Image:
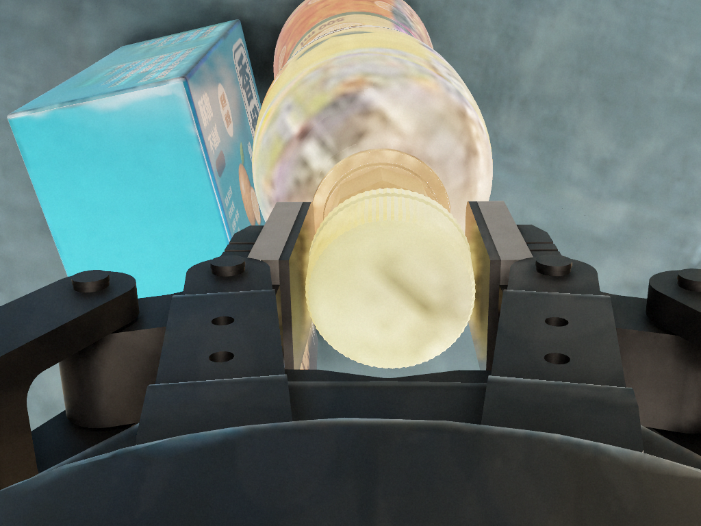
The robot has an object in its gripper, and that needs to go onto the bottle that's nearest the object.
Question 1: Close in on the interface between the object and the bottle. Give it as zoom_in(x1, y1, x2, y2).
zoom_in(160, 50, 500, 390)
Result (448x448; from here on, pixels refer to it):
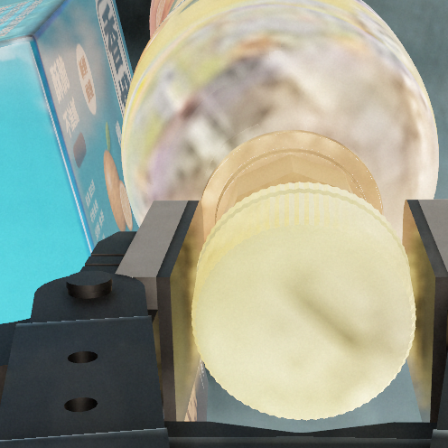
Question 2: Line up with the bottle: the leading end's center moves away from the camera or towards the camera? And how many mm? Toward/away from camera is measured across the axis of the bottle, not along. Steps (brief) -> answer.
Leading end at [302, 282], bottle at [294, 246]
Gap along the axis ≈ 21.9 mm
Pushed straight on, it lands at [296, 230]
Its miss has a component of 15.7 px towards the camera
Scale that way ≈ 5.82 px/mm
Offset = 15.7 / 5.82 = 2.7 mm
So: 2.7 mm away
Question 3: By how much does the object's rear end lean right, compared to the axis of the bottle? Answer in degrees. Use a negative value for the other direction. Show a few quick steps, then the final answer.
Leading end at [302, 282]
10 mm back along its center line: [301, 313]
If it were straight, that would be at [306, 311]
The difference has a component of 4.7 px left
At about 7.47 px/mm, that's 4.7 / 7.47 = 0.6 mm
Its rear end leans asin(0.6 / 10) = 3° that way, so its leading end points right
So: -3
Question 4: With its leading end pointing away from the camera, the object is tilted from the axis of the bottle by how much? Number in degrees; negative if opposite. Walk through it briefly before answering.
If it were straight, the object would be seen about 23° from end-on
It's seen about 24° from end-on
Its rear end leans 24 - 23 = 1° away from the camera, so its leading end points towards the camera
So: -1
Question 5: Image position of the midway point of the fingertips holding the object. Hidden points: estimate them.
[303, 278]
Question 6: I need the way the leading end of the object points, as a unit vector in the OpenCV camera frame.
[0.05, -0.40, 0.91]
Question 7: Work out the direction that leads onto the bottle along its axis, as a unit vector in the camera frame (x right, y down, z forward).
[-0.01, -0.38, 0.92]
